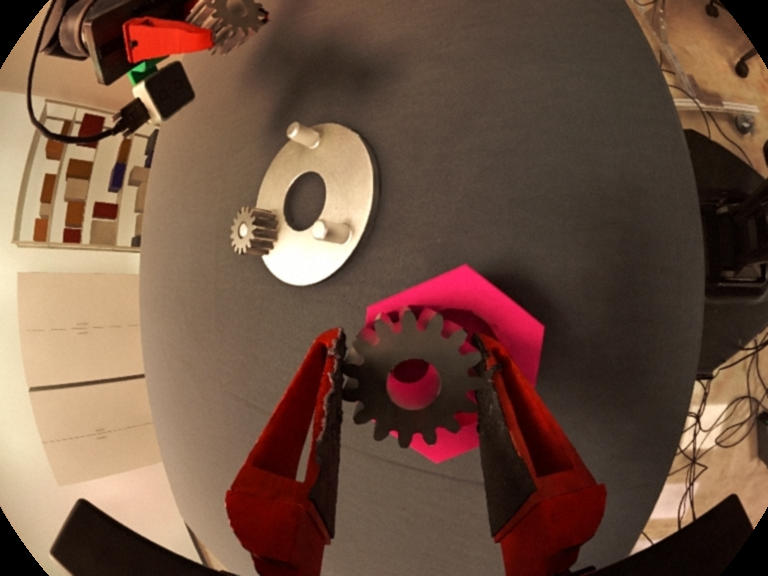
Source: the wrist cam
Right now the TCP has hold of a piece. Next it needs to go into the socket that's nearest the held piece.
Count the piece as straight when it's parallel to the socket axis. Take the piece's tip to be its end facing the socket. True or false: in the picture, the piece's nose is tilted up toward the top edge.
True
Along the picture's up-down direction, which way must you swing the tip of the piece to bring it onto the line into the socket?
Downward
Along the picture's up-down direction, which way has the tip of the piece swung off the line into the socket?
Upward
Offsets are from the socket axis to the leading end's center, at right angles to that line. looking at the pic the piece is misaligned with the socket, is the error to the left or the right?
to the left
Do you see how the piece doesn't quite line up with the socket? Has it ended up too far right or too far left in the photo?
It's ended up too far left.
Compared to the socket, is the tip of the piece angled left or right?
Left.
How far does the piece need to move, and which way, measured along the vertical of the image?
3.4 mm toward the bottom
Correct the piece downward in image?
Yes
